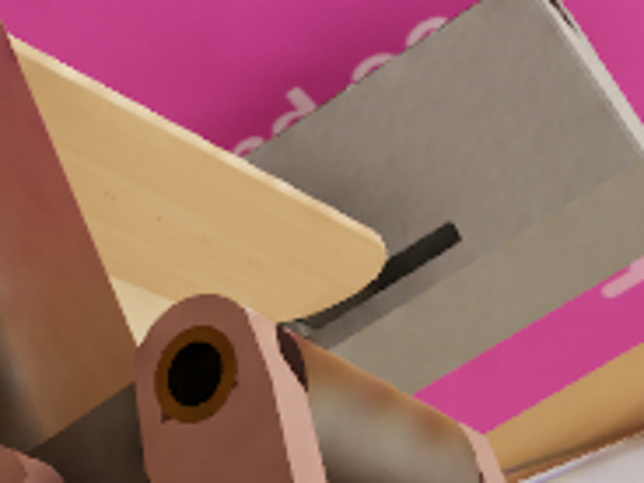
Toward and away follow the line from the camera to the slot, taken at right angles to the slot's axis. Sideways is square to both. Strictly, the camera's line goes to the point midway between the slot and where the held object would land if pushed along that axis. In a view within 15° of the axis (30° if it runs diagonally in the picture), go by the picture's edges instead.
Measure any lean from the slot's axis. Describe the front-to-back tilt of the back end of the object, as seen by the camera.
Leaning away from the camera

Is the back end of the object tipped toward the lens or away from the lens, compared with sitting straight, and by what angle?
Away from the lens, 6°

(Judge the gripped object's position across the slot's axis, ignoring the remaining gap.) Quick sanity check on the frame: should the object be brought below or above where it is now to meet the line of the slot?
Above

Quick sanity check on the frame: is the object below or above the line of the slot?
Below

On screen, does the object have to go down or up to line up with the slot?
Up

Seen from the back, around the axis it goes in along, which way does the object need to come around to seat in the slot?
Counterclockwise
